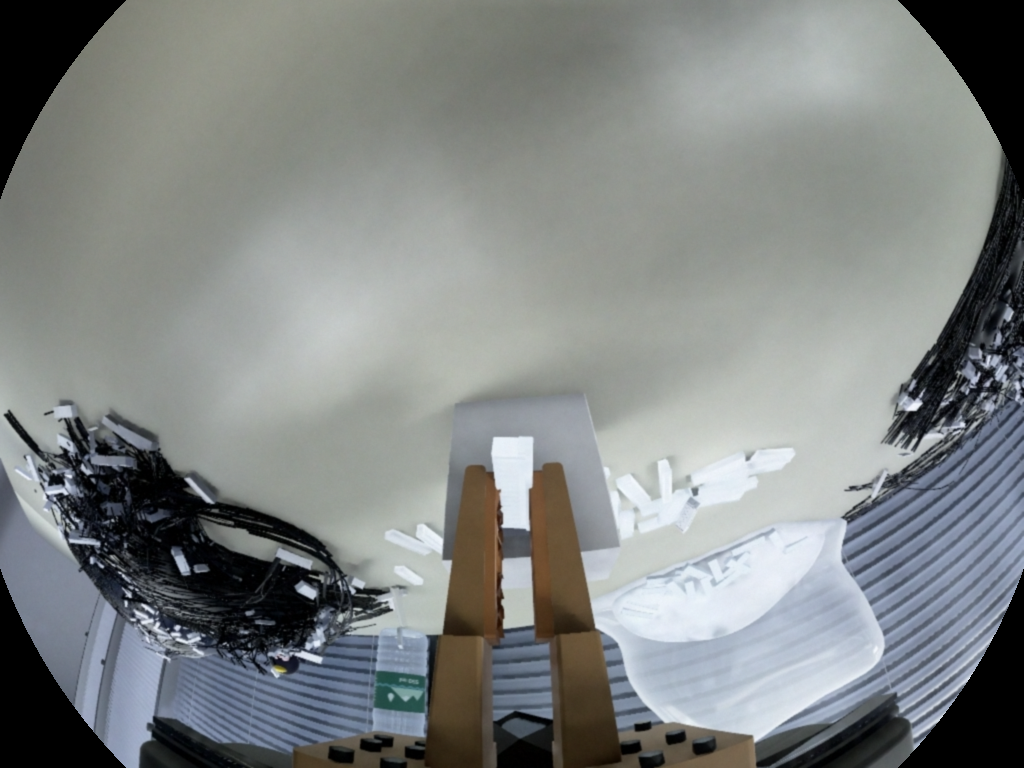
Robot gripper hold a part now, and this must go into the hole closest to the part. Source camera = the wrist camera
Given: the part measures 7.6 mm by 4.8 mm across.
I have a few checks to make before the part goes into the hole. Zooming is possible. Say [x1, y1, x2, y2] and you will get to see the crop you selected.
[450, 450, 600, 600]
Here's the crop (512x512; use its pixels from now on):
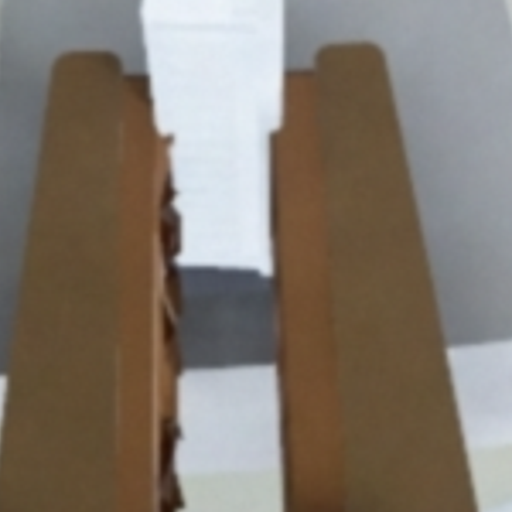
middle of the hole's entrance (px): (205, 255)
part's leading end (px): (228, 245)
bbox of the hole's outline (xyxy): [144, 213, 270, 298]
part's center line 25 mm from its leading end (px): (216, 50)
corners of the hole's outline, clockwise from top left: (144, 221), (264, 213), (270, 290), (145, 298)
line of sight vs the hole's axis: 27 degrees
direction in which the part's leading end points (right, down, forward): [0.04, 0.74, 0.67]
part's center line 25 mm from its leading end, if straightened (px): (203, 48)
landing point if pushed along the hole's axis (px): (234, 290)
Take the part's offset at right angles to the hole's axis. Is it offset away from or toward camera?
Toward
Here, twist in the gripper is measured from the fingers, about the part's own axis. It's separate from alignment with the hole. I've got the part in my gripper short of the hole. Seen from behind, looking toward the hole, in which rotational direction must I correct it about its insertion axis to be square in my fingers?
Counter-clockwise
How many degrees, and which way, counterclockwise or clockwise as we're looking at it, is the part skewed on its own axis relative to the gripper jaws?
5 degrees clockwise
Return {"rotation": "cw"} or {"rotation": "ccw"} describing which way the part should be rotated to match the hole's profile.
{"rotation": "ccw"}
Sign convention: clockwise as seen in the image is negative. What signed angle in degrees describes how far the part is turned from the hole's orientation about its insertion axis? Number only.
-6
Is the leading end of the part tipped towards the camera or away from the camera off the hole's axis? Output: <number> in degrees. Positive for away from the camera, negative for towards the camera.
1
